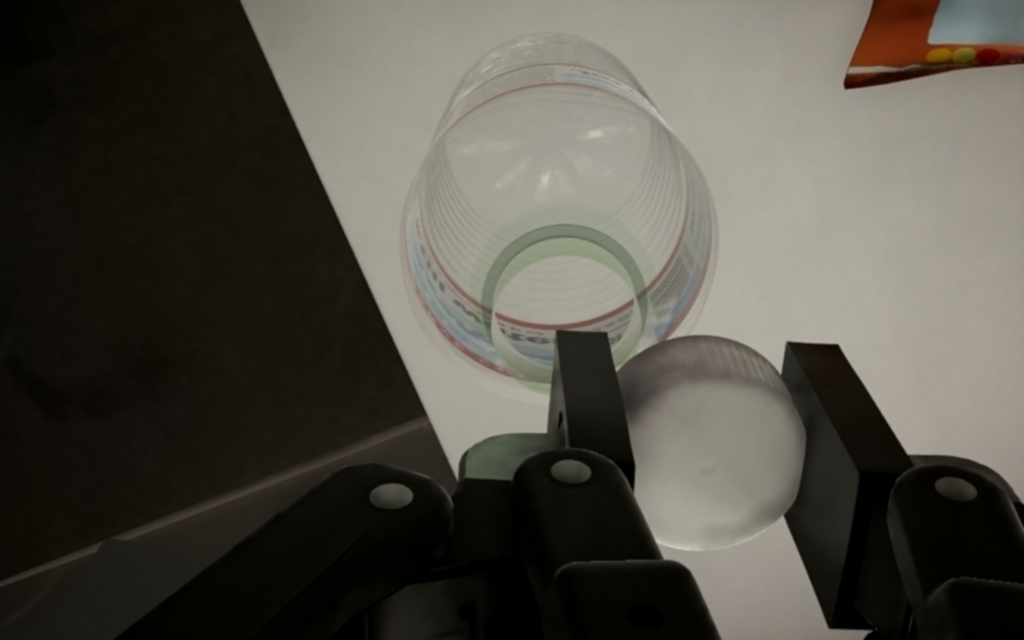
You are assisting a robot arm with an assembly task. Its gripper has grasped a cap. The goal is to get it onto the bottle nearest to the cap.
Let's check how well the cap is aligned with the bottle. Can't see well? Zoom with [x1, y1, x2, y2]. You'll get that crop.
[340, 0, 920, 580]
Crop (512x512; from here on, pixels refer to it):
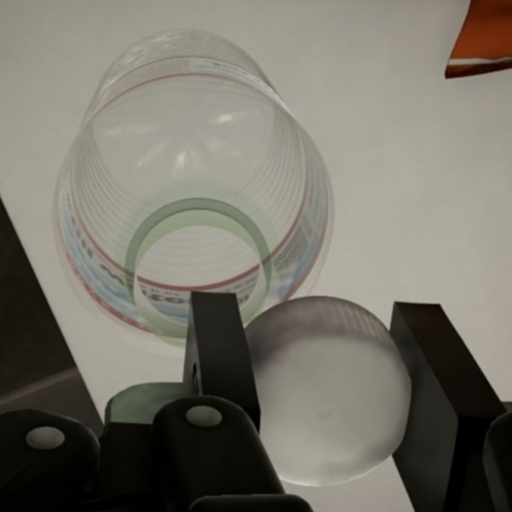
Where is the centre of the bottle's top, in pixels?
[198, 271]
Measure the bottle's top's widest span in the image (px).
148
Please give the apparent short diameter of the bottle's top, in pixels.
137
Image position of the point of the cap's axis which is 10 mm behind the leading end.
[322, 408]
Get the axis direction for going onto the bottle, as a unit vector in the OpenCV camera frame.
[0.02, -0.32, 0.95]
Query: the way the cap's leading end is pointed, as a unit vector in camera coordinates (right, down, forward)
[-0.01, -0.39, 0.92]
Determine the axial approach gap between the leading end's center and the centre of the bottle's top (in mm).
40.3
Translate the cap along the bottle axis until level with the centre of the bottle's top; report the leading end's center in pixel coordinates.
[285, 291]
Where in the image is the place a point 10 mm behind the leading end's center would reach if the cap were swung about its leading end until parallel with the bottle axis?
[320, 403]
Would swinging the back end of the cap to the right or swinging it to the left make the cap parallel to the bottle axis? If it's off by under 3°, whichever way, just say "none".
none
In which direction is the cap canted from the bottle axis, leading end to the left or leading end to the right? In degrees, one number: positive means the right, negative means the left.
-1
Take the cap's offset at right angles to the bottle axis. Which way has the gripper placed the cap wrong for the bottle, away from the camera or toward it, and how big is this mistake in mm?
Away from the camera, 7.3 mm.
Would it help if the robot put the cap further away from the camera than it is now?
No
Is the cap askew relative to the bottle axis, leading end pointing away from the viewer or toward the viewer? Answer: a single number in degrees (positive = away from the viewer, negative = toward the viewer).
-5
